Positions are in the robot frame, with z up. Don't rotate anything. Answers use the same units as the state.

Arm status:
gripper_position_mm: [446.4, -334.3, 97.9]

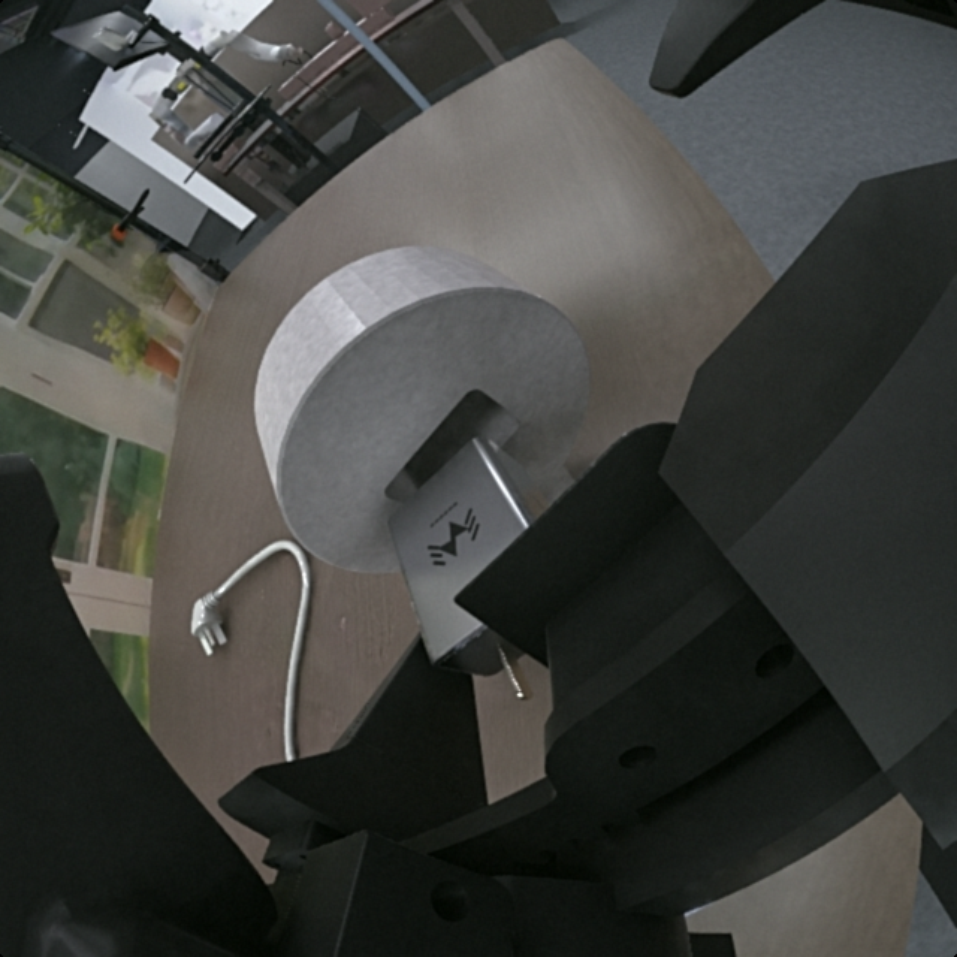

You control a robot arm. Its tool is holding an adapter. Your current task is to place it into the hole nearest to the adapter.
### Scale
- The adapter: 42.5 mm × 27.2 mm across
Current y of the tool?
-334.3
